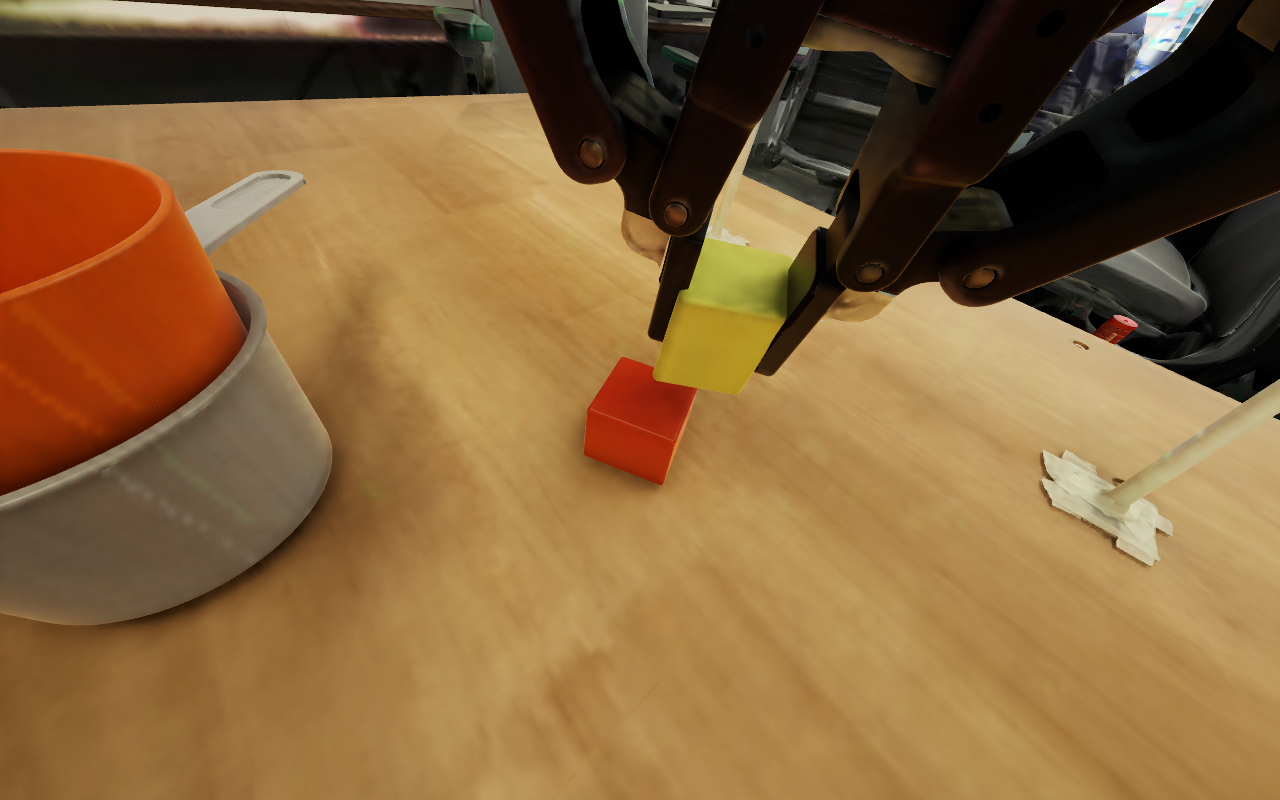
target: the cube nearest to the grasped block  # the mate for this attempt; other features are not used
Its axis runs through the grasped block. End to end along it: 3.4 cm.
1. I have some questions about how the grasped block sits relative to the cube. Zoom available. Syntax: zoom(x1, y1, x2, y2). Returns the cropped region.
zoom(530, 150, 880, 500)
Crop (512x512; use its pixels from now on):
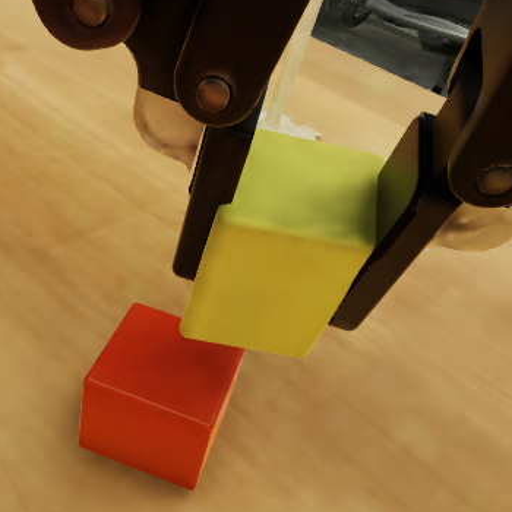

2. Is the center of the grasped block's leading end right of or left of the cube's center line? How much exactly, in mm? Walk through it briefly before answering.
Bottom at (252, 302), cube at (170, 357)
Gap along the axis ≈ 18.8 mm
Pushed straight on, it lands at (234, 358)
Its miss has a component of 62.7 px right
Scale that way ≈ 4.0 px/mm
Offset = 62.7 / 4.0 = 15.7 mm
Final answer: right, 15.7 mm

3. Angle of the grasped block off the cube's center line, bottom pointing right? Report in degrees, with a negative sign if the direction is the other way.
-5

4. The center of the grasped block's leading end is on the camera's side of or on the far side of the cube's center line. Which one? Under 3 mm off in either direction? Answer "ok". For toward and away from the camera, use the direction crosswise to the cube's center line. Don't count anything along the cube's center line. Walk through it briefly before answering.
Bottom at (252, 302), cube at (170, 357)
Gap along the axis ≈ 18.8 mm
Pushed straight on, it lands at (234, 358)
Its miss has a component of 14.6 px away from the camera
Scale that way ≈ 2.83 px/mm
Offset = 14.6 / 2.83 = 5.2 mm
Final answer: far side

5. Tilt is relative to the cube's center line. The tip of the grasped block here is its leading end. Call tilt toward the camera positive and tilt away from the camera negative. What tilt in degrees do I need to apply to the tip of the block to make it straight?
+8°

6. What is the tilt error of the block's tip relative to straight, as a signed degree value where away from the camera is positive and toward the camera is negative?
+8°
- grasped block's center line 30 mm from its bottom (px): (300, 200)
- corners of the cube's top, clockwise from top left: (133, 298), (249, 337), (214, 428), (81, 379)
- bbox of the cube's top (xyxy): [81, 298, 249, 428]
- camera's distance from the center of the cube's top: 14.5 cm
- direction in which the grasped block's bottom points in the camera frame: [-0.17, 0.55, 0.82]
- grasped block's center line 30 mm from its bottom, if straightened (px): (289, 184)
